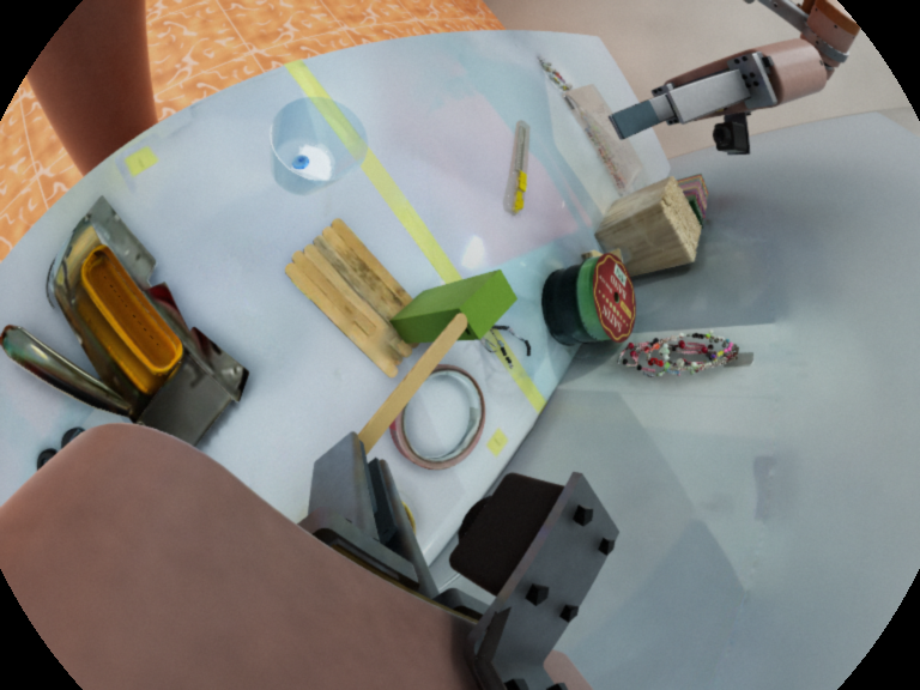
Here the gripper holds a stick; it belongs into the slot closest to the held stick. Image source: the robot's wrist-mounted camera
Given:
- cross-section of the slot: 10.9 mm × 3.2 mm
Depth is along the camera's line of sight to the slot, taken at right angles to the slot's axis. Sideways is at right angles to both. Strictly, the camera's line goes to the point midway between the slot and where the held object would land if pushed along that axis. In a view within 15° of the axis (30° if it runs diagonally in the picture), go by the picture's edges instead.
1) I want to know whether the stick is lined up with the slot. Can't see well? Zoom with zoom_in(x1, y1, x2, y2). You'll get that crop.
zoom_in(390, 260, 510, 380)
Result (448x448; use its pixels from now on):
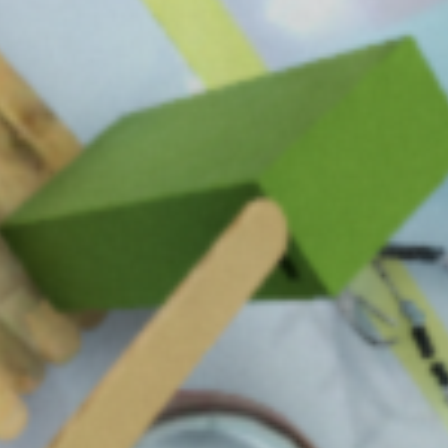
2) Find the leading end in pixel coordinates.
[278, 214]
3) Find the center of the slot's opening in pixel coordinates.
[278, 251]
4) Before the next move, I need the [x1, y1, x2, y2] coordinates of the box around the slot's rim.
[252, 221, 303, 281]
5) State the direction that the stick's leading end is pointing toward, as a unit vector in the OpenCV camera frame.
[0.51, -0.67, 0.54]
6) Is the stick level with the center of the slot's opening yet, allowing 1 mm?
Yes
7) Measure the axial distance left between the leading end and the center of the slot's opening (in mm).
1
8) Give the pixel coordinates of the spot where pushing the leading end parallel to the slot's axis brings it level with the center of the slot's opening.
[281, 211]
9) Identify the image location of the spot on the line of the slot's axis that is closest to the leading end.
[275, 254]
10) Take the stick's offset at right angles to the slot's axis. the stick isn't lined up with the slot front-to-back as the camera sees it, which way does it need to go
back, away from the camera
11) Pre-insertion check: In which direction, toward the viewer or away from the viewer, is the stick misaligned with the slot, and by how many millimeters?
Toward the viewer, 9 mm
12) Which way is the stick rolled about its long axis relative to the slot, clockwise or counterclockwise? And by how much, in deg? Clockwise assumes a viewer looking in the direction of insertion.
Can't tell exactly from this view: probably between 38 degrees clockwise and 6 degrees clockwise. A closer look or another angle would help.
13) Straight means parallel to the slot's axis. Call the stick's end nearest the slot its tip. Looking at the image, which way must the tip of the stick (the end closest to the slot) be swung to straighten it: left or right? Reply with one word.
right
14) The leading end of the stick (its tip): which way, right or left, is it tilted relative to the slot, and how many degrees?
Left, 5°
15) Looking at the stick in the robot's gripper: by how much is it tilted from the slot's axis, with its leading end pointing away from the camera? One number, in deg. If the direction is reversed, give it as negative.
5
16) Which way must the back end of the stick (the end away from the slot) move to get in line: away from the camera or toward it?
Away from the camera
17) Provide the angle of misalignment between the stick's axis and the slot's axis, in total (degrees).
7
